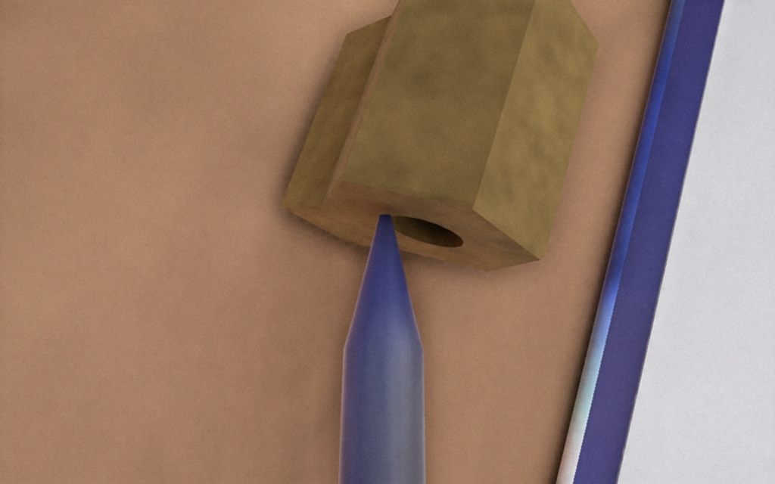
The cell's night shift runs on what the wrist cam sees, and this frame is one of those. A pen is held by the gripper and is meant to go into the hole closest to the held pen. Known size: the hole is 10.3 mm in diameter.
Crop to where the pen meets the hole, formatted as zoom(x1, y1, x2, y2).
zoom(220, 30, 610, 420)
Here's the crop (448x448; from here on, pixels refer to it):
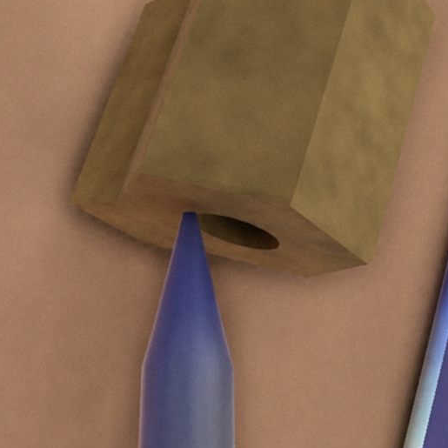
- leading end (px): [189, 213]
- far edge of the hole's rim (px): [229, 242]
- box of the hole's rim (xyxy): [191, 213, 279, 249]
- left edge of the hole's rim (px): [190, 217]
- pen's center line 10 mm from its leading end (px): [188, 309]
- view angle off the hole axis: 75°
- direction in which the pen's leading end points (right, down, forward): [0.01, -0.98, 0.20]
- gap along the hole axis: 0.9 mm
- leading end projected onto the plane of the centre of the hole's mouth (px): [192, 205]
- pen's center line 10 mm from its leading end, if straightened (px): [159, 303]
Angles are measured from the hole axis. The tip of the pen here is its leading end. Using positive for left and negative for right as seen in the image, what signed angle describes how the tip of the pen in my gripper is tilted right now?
17°
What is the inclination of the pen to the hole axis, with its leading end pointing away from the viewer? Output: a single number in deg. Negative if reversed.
-1
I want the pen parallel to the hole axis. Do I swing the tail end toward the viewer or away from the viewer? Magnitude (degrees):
1° toward
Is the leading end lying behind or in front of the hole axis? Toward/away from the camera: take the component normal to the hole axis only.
in front
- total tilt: 17°
